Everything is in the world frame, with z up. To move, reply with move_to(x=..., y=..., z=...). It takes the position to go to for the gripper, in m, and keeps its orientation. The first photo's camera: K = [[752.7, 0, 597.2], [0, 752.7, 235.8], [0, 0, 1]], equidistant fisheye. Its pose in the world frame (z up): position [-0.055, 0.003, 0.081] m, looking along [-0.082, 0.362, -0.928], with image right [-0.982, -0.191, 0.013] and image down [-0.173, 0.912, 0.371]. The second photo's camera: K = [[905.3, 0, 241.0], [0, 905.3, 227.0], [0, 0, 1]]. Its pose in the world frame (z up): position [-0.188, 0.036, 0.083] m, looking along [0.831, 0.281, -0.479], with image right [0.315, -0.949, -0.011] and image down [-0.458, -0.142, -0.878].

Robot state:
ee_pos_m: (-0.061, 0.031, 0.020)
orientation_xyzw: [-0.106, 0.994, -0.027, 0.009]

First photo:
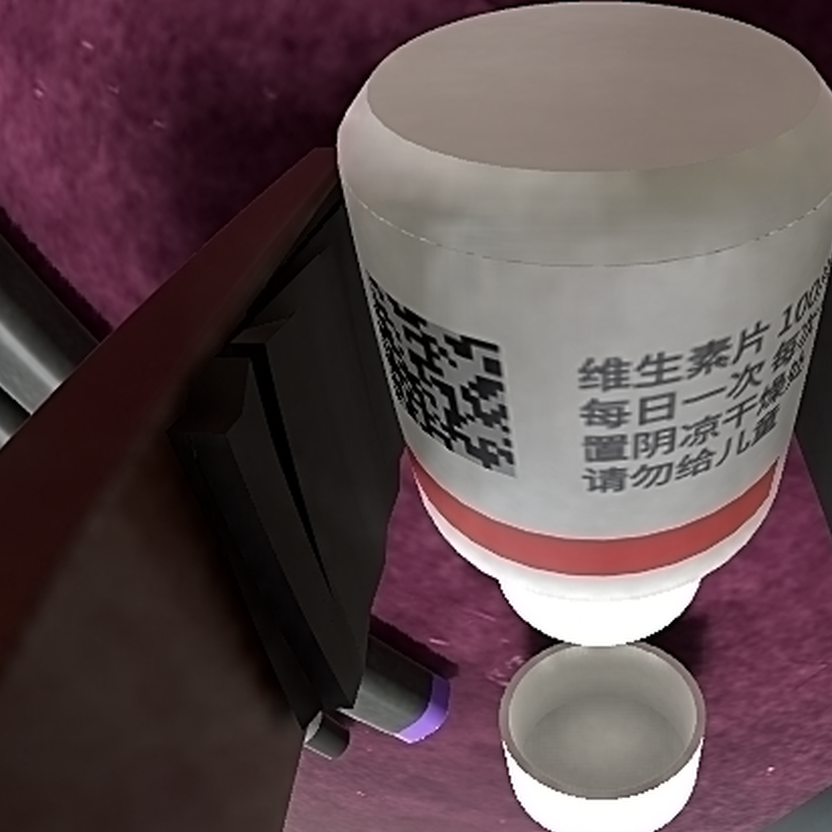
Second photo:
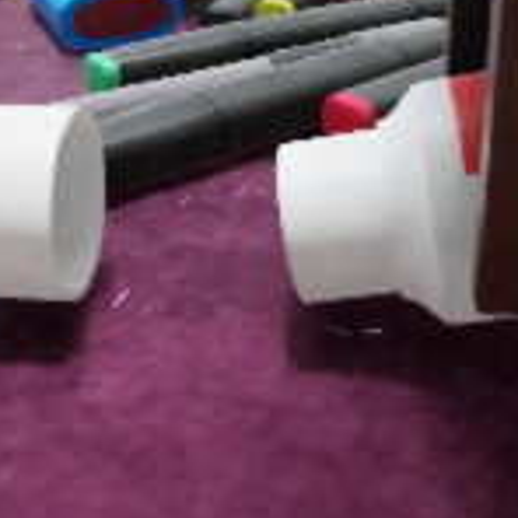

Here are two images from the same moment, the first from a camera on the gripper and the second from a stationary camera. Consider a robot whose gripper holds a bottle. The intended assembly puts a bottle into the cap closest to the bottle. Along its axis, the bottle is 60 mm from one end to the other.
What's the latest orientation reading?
[-0.106, 0.994, -0.027, 0.009]
